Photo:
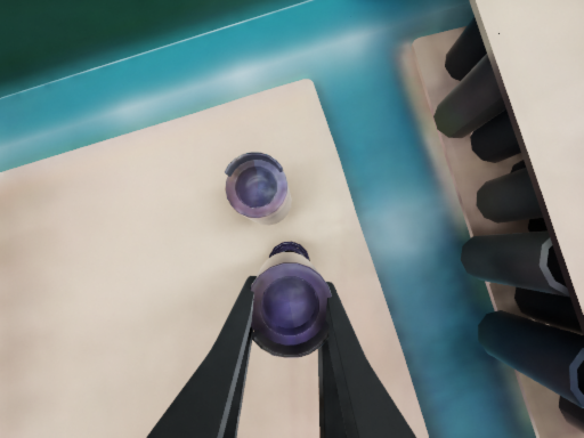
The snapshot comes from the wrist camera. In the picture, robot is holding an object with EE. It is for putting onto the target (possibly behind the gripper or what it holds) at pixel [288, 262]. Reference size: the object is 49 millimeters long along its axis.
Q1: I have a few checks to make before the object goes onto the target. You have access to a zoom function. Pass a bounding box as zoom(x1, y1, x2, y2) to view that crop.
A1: zoom(230, 220, 350, 340)
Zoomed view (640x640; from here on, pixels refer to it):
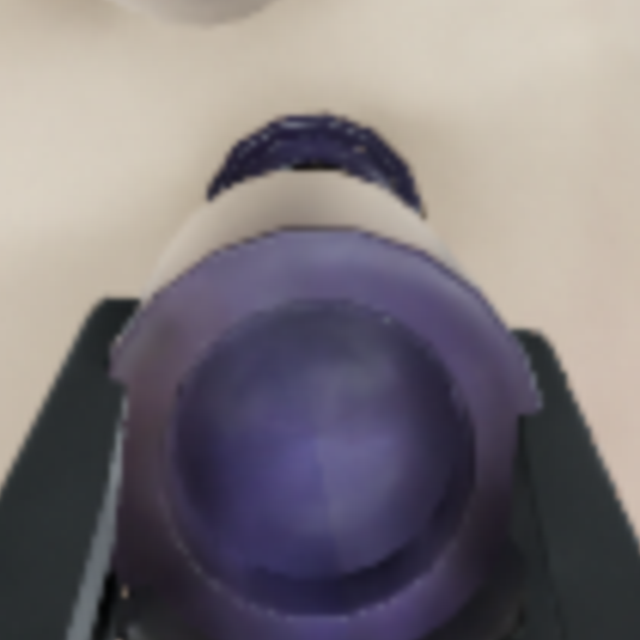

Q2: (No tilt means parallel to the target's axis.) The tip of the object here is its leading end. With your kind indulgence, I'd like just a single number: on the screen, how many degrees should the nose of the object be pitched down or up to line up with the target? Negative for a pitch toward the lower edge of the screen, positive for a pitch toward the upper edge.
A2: -4.0°

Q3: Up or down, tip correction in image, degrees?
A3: Down 4.0°

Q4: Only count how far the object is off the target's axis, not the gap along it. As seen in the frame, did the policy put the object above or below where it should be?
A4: Below

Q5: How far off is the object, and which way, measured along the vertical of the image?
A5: 8.4 mm toward the bottom

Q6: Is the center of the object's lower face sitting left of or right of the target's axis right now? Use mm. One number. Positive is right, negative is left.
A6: 0.5
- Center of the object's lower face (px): [305, 329]
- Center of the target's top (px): [311, 227]
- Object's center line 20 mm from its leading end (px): [310, 377]

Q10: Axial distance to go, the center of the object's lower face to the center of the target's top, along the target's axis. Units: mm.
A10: Can't tell exactly when looking along the axis: probably 6 to 23 mm. A look from the side would help.
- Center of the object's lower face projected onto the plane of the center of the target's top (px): [315, 305]
